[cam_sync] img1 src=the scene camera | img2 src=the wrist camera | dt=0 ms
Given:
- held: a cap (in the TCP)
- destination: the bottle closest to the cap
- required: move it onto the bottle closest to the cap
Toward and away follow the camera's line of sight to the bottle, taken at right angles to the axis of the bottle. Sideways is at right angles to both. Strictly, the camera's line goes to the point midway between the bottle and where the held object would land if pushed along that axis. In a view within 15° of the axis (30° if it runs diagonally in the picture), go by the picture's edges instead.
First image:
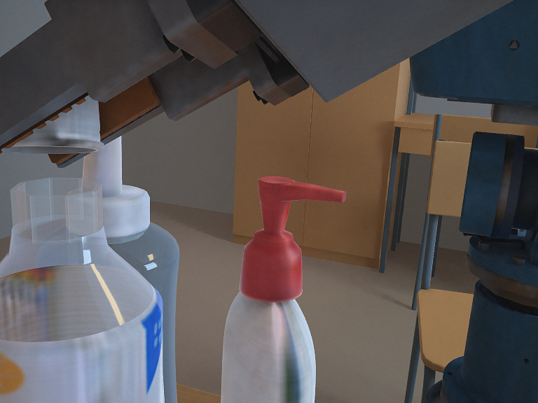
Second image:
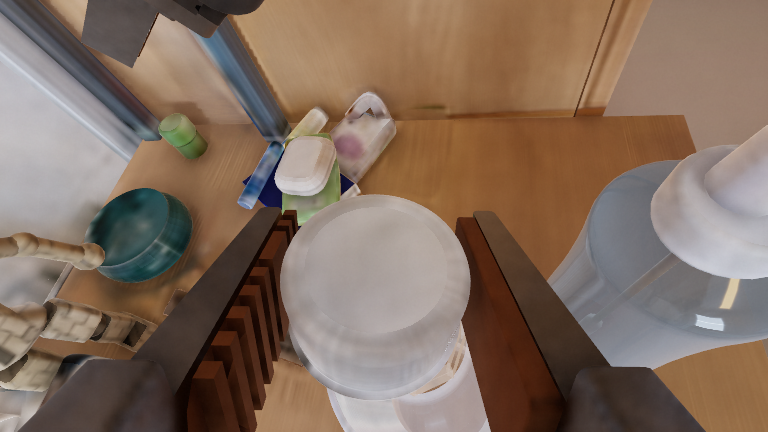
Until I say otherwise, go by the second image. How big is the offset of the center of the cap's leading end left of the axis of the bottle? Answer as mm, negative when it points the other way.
4
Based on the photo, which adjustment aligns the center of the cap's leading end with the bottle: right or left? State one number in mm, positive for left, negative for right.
-4
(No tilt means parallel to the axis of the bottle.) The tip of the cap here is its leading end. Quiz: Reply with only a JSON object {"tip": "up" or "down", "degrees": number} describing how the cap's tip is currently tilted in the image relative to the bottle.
{"tip": "down", "degrees": 6.9}
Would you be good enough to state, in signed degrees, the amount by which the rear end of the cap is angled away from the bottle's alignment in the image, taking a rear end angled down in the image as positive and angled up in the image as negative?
-6.9°
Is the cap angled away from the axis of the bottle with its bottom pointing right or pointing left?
Left
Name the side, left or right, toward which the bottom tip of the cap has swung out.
left
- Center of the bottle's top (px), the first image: [57, 186]
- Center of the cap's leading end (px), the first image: [45, 150]
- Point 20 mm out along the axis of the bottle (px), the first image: [54, 116]
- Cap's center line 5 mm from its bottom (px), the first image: [45, 131]
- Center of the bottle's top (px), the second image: [405, 324]
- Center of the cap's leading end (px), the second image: [374, 309]
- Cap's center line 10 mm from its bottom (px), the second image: [375, 284]
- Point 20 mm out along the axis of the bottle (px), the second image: [389, 294]
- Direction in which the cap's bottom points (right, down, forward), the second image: [-0.04, 0.60, 0.80]
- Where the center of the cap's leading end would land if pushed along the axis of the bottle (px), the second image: [385, 324]
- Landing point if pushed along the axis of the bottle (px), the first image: [48, 189]
